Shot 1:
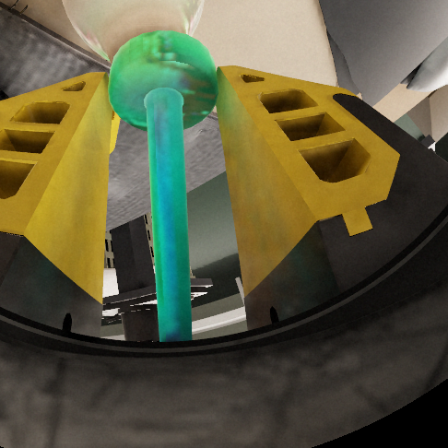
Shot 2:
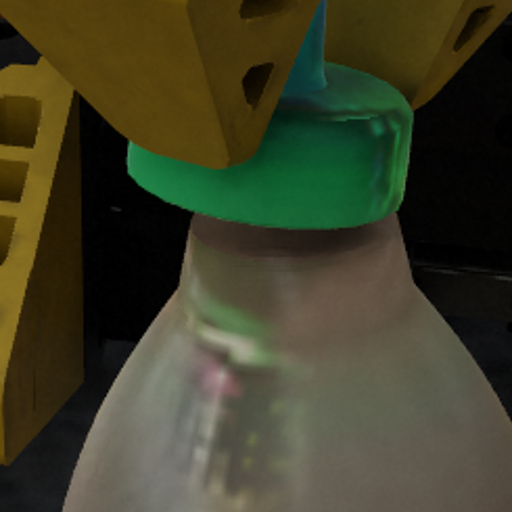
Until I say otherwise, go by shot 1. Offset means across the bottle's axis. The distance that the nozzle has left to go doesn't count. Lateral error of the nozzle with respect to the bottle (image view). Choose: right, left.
Right
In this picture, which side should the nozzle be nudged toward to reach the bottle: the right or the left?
It should be nudged toward the left.
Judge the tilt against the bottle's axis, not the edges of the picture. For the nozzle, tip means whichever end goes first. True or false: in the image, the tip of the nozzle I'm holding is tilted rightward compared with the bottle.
True
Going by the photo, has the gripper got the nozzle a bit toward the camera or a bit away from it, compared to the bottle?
A bit away from the camera, 2 mm.
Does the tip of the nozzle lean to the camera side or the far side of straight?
It leans to the far side, by 6°.
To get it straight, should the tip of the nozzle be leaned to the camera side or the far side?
Lean it 6° to the camera side.
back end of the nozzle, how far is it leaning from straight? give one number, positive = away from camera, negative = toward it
-6°
